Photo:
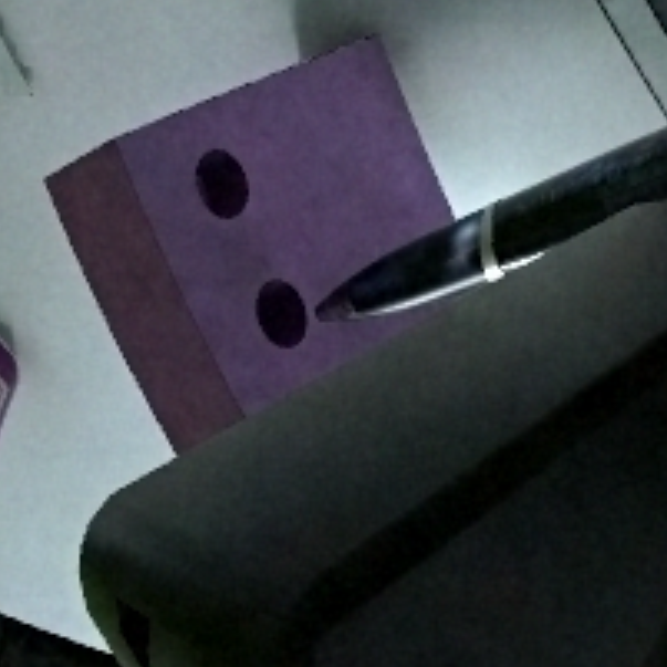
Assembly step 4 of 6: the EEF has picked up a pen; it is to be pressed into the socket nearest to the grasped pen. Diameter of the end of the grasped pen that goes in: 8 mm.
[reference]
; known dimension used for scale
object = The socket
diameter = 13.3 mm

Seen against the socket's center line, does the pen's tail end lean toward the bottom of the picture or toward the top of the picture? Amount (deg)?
3 degrees up

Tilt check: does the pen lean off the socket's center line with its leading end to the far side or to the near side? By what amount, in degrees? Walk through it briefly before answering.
If it were straight, the pen would be seen about 44° from end-on
It's seen about 38° from end-on
Its tail end leans 44 - 38 = 6° to the near side, so its leading end points to the far side
Answer: 6 degrees to the far side

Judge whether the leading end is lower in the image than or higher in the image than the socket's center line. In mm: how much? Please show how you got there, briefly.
Leading end at x=321, y=313, socket at x=282, y=313
Gap along the axis ≈ 11.4 mm
Pushed straight in, it lands at x=284, y=323
Its miss has a component of 10.4 px toward the bottom of the picture
Scale that way ≈ 5.28 px/mm
Offset = 10.4 / 5.28 = 2.0 mm
Answer: 2.0 mm lower
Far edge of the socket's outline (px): x=305, y=306
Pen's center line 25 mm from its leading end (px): x=402, y=280
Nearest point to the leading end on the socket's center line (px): x=319, y=302
